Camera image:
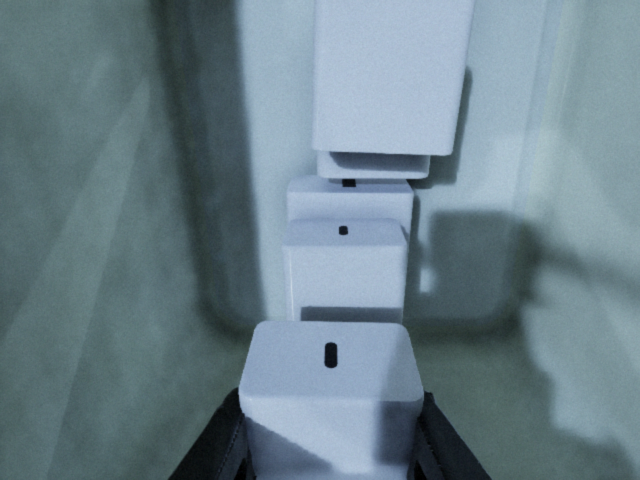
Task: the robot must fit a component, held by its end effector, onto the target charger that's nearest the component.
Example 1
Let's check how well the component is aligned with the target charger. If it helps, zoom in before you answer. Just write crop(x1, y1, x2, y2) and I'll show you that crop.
crop(150, 100, 530, 480)
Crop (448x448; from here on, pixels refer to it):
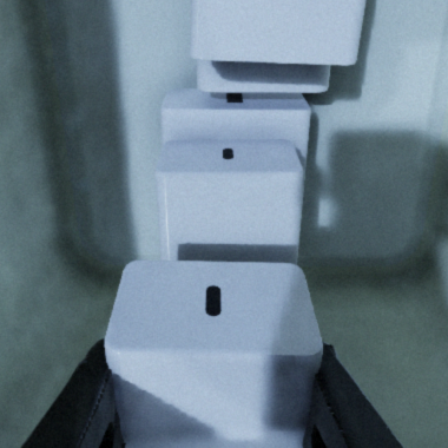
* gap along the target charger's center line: 23.8 mm
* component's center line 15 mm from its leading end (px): (211, 383)

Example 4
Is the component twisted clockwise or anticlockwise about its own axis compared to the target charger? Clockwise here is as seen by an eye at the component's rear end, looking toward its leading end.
clockwise

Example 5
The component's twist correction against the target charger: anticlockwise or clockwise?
The twist correction is anticlockwise.

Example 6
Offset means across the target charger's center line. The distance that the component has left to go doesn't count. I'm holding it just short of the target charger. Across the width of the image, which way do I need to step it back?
To the right.
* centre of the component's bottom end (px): (212, 329)

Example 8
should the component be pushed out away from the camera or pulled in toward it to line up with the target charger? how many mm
pulled in toward the camera, 9.8 mm
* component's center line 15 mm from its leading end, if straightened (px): (210, 380)
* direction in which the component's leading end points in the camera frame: [0.03, -0.44, 0.90]
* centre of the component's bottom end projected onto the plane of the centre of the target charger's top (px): (213, 270)

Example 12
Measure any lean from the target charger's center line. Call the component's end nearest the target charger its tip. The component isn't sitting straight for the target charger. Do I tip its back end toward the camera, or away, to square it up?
Toward

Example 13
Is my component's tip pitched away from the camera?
No.
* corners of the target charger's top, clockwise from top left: (156, 172), (302, 171), (293, 304), (164, 302)
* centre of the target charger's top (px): (228, 241)
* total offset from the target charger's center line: 10.6 mm
